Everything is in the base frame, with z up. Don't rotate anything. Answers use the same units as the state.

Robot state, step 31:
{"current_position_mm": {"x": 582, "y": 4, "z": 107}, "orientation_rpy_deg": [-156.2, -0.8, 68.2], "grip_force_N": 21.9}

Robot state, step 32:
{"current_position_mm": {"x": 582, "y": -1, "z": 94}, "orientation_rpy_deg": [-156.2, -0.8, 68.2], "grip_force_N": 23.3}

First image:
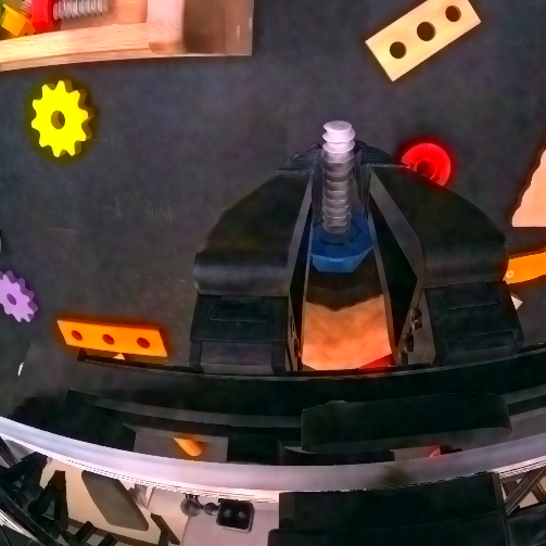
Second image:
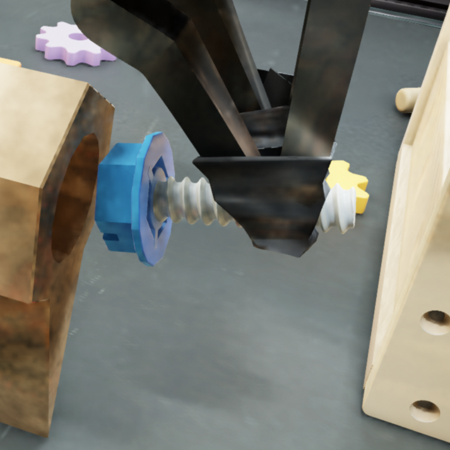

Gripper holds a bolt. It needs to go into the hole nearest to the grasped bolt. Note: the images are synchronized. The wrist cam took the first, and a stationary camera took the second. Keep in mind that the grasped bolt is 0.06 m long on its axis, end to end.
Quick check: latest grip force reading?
23.3 N
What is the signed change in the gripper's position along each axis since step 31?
{"x": 0, "y": -5, "z": -13}
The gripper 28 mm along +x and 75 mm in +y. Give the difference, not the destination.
{"x": 28, "y": 75, "z": 0}
